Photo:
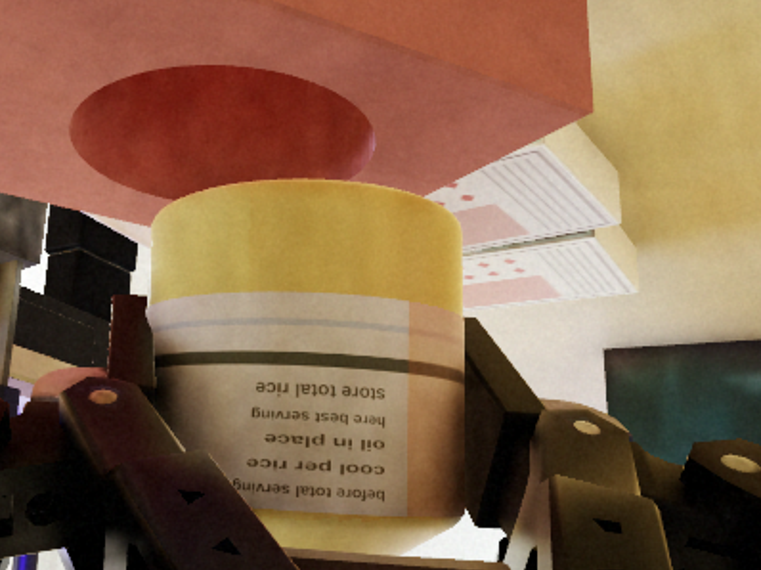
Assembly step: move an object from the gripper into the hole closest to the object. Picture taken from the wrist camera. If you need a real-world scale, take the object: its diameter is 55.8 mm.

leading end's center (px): x=302, y=218
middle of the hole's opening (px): x=219, y=146
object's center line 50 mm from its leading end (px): x=294, y=497
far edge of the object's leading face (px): x=294, y=251
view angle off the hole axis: 63°
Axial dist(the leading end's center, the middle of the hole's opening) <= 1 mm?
no
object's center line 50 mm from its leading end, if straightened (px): x=292, y=496
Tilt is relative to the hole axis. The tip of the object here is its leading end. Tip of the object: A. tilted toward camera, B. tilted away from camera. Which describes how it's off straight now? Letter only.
A
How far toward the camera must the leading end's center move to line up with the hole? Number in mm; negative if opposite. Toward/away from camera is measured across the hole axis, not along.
-3
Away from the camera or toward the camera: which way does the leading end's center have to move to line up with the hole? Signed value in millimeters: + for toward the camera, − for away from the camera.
-3
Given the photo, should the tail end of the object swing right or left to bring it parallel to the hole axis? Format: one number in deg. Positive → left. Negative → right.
1
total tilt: 7°
